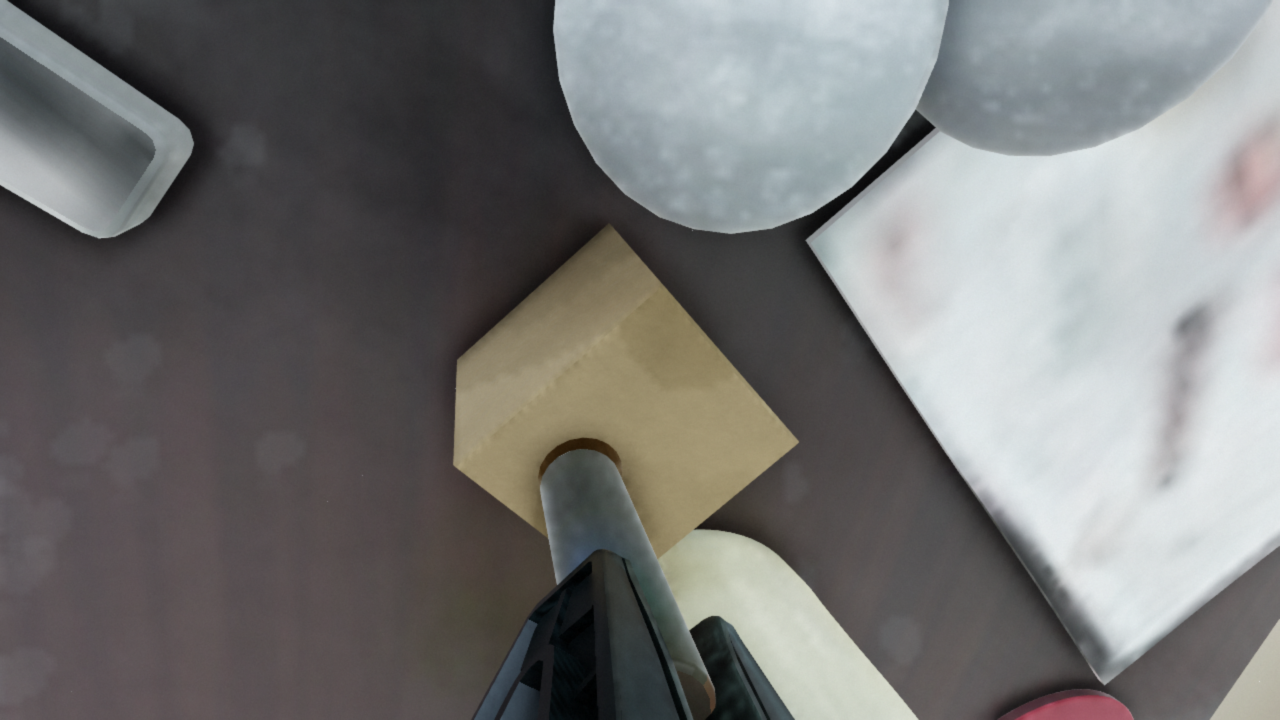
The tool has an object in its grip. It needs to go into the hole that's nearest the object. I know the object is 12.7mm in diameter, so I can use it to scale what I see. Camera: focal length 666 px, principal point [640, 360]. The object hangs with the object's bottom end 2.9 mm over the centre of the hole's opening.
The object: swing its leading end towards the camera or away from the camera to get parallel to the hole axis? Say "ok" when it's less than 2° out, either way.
towards

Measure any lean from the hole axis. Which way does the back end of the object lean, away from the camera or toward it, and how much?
Toward the camera, 7 degrees.

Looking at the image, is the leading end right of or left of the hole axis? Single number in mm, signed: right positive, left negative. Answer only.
-0.5

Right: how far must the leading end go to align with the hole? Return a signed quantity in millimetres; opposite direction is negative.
+0.5

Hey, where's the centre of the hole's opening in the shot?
[580, 474]

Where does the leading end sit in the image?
[580, 484]

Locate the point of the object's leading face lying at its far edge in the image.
[589, 518]

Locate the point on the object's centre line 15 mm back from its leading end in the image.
[595, 533]

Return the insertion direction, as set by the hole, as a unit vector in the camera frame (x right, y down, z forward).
[-0.23, -0.40, 0.89]

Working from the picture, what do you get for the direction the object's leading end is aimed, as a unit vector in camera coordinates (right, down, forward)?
[-0.22, -0.28, 0.93]

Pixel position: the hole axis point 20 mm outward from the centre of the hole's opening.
[602, 555]

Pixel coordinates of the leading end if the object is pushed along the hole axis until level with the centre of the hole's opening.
[577, 474]

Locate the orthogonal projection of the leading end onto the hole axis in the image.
[583, 484]
